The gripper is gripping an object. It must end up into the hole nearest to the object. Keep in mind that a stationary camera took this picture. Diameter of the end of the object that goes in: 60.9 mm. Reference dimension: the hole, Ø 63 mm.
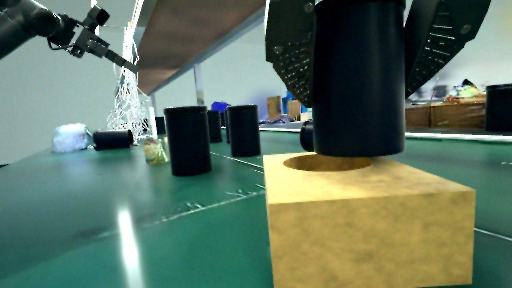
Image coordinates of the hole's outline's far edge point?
(327, 153)
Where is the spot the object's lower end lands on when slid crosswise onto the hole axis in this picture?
(325, 152)
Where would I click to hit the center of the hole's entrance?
(325, 161)
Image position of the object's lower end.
(356, 149)
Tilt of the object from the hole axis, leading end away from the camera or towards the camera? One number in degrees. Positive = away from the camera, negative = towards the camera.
-1
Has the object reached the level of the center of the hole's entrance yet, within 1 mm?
No
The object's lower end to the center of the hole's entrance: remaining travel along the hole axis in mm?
6.9 mm
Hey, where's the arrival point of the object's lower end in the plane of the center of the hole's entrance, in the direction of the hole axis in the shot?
(357, 159)
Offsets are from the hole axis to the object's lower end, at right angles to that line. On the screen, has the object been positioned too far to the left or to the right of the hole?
It has been positioned too far to the right.
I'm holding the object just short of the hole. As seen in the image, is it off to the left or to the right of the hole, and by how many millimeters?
To the right, 21.7 mm
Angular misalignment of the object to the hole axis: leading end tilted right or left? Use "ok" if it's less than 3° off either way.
ok
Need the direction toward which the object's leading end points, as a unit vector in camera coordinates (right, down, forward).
[0.08, 0.99, 0.11]
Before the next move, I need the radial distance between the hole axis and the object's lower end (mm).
22.8
